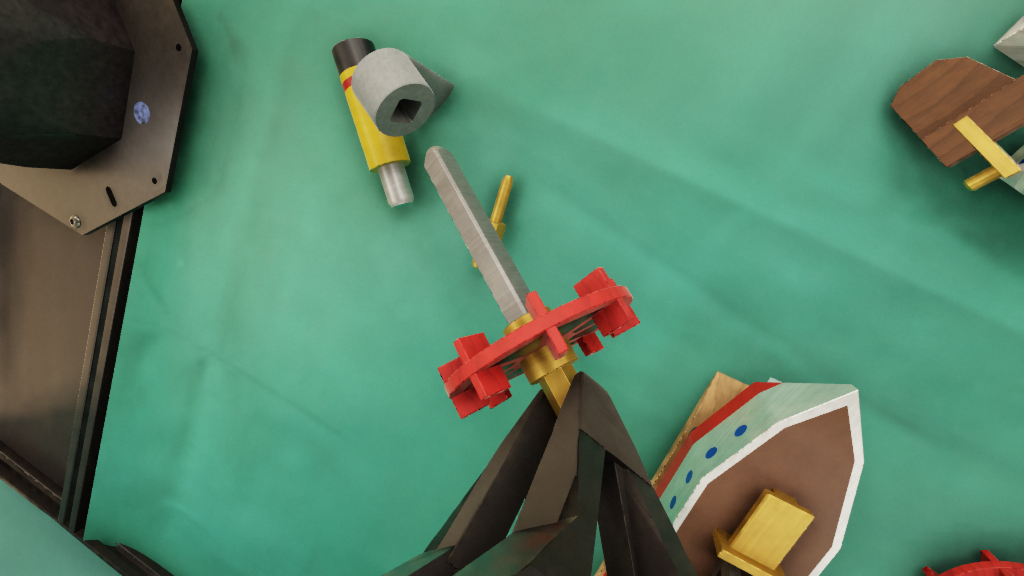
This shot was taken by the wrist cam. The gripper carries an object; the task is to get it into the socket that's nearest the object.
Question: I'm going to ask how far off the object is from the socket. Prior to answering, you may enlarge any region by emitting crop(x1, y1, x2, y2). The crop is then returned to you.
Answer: crop(350, 70, 510, 230)
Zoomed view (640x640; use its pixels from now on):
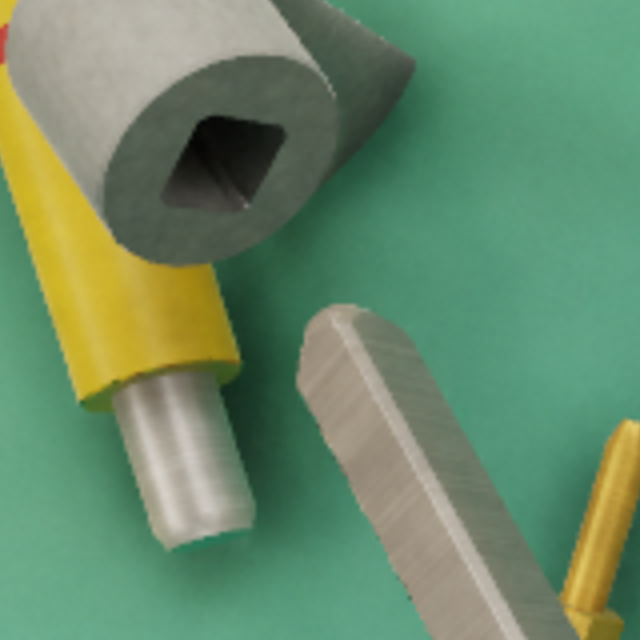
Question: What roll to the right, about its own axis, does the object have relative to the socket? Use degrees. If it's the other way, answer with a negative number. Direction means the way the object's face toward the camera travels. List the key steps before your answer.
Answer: Across its leading end, its midline runs from (313, 354) to (355, 297)
Matched to the socket, that would run from (315, 354) to (353, 296)
So it's rolled about 3° to the right
Final answer: +3
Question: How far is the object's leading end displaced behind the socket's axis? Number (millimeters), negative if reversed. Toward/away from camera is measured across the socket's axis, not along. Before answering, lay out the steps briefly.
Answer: Leading end at (334, 326), socket at (224, 166)
Gap along the axis ≈ 23.2 mm
Pushed straight in, it lands at (216, 157)
Its miss has a component of 12.1 px toward the viewer
Scale that way ≈ 6.78 px/mm
Offset = 12.1 / 6.78 = 1.8 mm
Final answer: -1.8
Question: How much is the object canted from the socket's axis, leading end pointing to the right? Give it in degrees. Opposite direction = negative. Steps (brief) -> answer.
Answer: Leading end at (334, 326)
30 mm back along its center line: (466, 567)
If it were straight, that would be at (497, 560)
The difference has a component of 28.9 px to the left
At about 10.68 px/mm, that's 28.9 / 10.68 = 2.7 mm
Its rear end leans asin(2.7 / 30) = 5° that way, so its leading end points to the right
Final answer: +5
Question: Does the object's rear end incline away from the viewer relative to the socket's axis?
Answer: no
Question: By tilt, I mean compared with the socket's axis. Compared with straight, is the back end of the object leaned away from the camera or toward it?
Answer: Toward the camera
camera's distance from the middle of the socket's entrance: 19.4 cm
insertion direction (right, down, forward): [-0.55, -0.80, 0.22]
